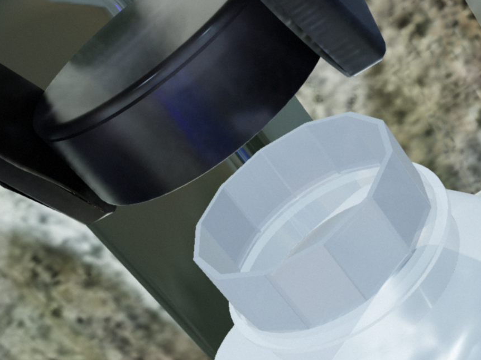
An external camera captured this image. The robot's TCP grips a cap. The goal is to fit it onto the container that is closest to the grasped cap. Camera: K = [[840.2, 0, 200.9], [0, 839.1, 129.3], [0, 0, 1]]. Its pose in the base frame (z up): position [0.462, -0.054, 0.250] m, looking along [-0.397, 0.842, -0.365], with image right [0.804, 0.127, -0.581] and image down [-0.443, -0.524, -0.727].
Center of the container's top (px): (286, 190)
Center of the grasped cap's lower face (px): (208, 102)
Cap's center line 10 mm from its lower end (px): (175, 63)
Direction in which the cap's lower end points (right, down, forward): [0.60, 0.72, 0.35]
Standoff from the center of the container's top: 29 mm
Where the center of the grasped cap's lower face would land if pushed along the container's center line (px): (291, 209)
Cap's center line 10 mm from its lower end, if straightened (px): (176, 62)
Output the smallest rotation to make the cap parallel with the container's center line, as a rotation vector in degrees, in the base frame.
[0, 2, 0]
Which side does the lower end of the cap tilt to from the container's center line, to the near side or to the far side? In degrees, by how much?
1° to the near side
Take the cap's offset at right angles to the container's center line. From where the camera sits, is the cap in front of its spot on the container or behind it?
in front
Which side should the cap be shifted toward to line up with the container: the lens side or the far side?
the far side
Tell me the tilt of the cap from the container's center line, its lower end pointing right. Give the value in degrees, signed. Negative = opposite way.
1
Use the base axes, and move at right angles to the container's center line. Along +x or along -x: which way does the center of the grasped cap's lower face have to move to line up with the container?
-x
